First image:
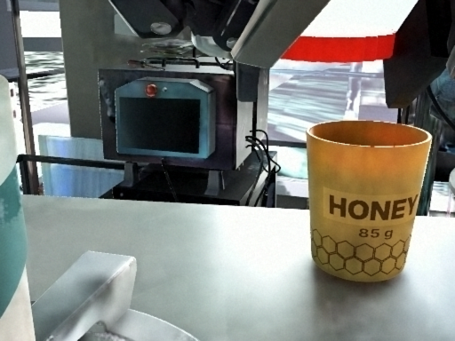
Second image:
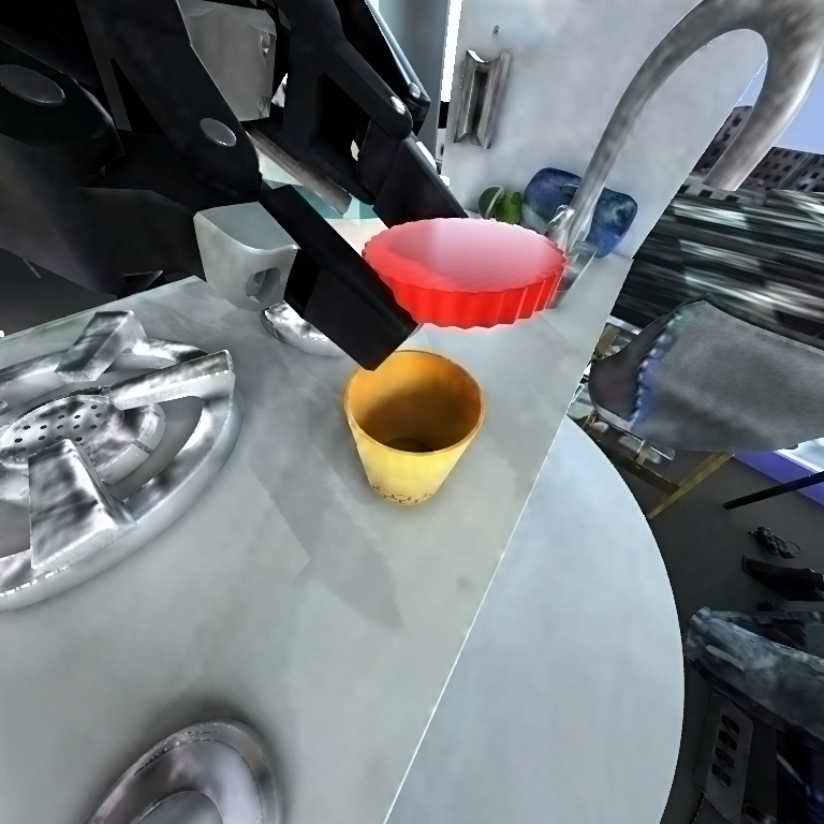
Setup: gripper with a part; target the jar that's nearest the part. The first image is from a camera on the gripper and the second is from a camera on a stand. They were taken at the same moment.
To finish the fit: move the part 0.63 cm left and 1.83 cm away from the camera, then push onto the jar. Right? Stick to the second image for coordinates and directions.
Not yet. That move goes the wrong way. Tilt the part's back end 5° right, pivoting on its leading end. Shift the part 0.63 cm left and 1.83 cm toward the camera. Then push it straight on.
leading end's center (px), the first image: x=319, y=50
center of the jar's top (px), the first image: x=367, y=131
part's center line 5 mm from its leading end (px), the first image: x=320, y=36
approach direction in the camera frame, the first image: [0.00, 0.95, 0.30]
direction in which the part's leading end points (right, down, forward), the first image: [-0.01, 0.92, 0.38]
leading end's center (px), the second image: x=457, y=278
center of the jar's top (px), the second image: x=415, y=393
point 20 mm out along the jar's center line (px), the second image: x=422, y=342
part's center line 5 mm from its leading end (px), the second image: x=459, y=258
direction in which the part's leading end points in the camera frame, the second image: [0.01, 0.64, 0.77]
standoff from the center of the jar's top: 2.93 cm
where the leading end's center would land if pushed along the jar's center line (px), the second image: x=440, y=360
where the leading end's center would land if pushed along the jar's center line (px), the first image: x=315, y=131
